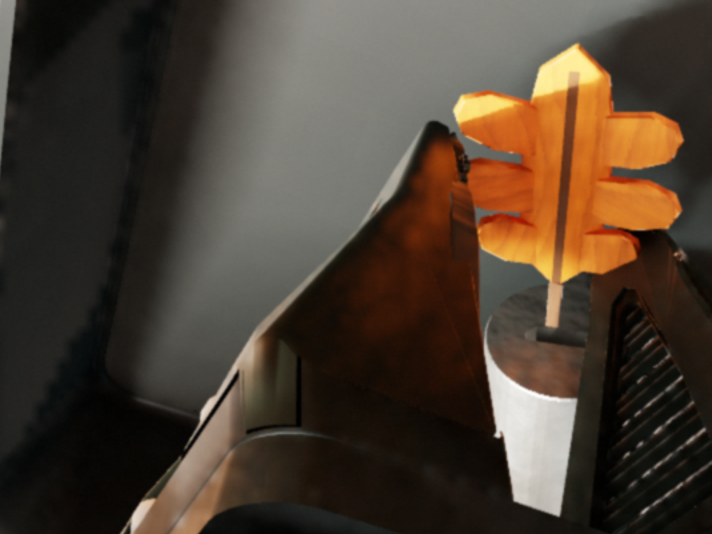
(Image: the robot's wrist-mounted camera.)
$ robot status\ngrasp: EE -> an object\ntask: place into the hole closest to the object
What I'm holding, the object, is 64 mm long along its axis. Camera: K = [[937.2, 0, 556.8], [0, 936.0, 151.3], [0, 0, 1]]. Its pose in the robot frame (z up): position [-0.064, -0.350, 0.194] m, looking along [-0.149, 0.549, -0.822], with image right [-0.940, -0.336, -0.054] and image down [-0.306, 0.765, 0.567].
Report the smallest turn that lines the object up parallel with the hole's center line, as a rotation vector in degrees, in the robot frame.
[9, 2, -1]

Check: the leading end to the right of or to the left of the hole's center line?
left

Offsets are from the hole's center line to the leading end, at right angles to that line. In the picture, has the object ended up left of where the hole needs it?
Yes

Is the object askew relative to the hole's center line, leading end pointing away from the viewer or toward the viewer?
away

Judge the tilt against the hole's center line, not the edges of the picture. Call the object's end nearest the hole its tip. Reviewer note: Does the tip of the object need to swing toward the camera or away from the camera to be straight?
The tip needs to swing 9.3° toward the camera.

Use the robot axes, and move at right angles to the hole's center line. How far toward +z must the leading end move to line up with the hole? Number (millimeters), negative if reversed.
0.4

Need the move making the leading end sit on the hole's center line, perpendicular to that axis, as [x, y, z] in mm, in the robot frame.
[-2.3, -0.6, 0.4]
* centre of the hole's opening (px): (564, 337)
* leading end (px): (552, 323)
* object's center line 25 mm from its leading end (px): (560, 234)
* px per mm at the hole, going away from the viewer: 3.9
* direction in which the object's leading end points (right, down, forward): [-0.06, 0.72, 0.69]
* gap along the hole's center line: 2.9 mm
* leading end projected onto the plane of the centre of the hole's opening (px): (551, 334)
